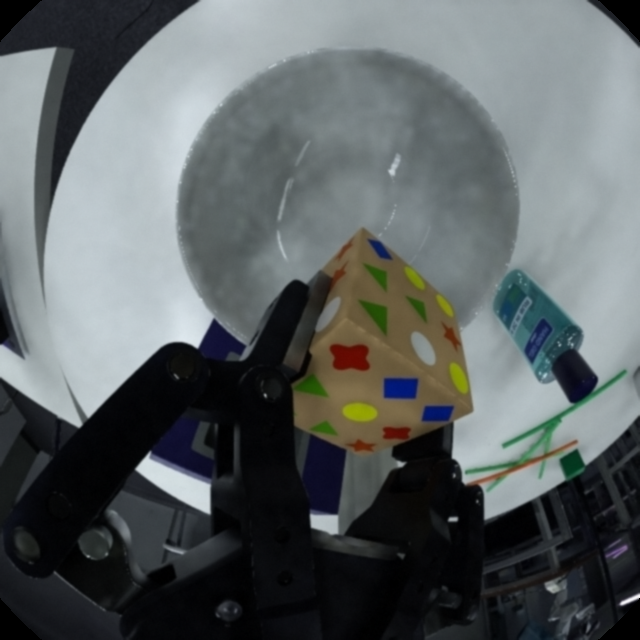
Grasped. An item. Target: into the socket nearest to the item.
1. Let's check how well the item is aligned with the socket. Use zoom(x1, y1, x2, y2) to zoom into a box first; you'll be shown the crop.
zoom(140, 250, 460, 570)
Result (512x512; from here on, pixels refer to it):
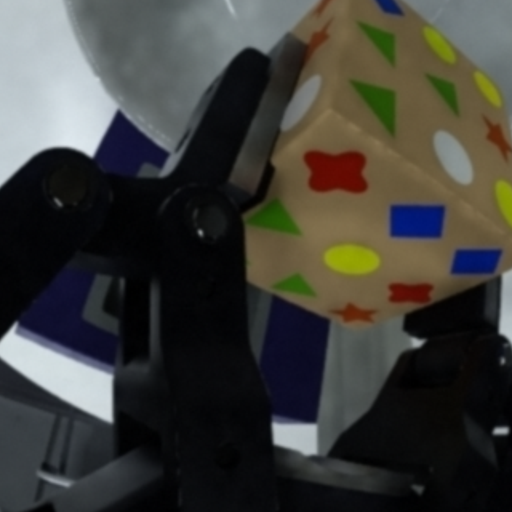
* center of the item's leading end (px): [292, 208]
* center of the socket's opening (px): [195, 271]
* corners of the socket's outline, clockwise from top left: [150, 177], [272, 235], [245, 365], [99, 311]
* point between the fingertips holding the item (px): [376, 124]
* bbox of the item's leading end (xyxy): [172, 93, 371, 332]
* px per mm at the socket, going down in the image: 2.5
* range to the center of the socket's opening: 18.2 cm
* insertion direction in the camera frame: [-0.54, 0.52, 0.66]
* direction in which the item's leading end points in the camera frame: [-0.56, 0.55, 0.62]
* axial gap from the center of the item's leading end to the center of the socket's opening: 66.2 mm
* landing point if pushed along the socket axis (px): [196, 271]

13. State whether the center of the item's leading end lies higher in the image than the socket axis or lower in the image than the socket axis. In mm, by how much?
0.1 mm lower

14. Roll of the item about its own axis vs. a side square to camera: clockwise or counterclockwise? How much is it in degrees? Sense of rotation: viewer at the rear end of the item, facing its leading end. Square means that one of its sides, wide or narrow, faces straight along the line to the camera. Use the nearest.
32° counterclockwise

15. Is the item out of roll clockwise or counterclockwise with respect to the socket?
clockwise

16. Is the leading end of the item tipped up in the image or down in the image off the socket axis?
down

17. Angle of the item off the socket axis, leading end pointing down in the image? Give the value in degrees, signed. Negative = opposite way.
+3
